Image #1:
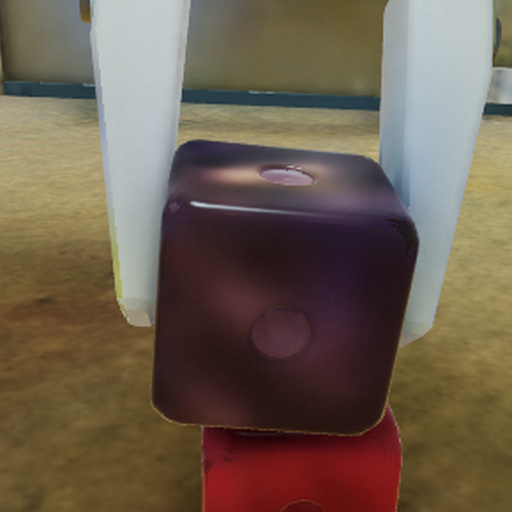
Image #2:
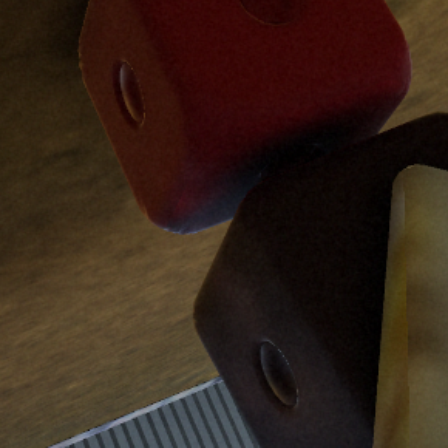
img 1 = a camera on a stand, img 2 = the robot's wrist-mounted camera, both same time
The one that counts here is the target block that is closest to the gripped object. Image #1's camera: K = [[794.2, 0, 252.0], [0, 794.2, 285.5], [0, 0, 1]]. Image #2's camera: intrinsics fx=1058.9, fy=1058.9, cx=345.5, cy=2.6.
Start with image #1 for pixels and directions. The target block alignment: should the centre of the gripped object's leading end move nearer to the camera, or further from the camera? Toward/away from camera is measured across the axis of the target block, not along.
Further
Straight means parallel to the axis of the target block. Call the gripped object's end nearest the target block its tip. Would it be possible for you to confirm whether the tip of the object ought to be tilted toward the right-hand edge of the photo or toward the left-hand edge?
It ought to be tilted toward the right-hand edge.
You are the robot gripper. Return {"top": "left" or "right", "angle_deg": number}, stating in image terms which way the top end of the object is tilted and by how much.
{"top": "right", "angle_deg": 5}
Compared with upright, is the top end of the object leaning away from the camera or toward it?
toward
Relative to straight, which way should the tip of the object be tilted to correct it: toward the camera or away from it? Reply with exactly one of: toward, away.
toward
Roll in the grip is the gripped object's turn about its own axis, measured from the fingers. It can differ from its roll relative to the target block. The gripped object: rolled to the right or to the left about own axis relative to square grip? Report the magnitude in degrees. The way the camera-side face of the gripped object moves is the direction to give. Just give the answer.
1° right
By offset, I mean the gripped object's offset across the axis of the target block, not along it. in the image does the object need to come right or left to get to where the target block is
right
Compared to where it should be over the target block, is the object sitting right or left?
left
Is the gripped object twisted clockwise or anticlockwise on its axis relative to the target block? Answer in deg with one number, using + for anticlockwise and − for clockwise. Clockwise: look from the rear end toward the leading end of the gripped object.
-1
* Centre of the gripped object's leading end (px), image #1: [261, 375]
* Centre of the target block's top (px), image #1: [294, 386]
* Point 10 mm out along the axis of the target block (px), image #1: [296, 336]
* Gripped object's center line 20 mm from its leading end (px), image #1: [274, 268]
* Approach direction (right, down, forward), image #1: [-0.02, 0.92, 0.39]
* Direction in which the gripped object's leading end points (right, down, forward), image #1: [-0.11, 0.90, 0.43]
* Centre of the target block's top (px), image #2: [290, 163]
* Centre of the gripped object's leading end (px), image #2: [316, 204]
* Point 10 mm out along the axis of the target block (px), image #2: [325, 229]
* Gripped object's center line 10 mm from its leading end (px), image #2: [355, 265]
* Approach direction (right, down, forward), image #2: [-0.46, -0.79, 0.39]
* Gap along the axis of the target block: 4.6 mm
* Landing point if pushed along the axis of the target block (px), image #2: [301, 176]
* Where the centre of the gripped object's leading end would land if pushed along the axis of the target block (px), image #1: [260, 398]
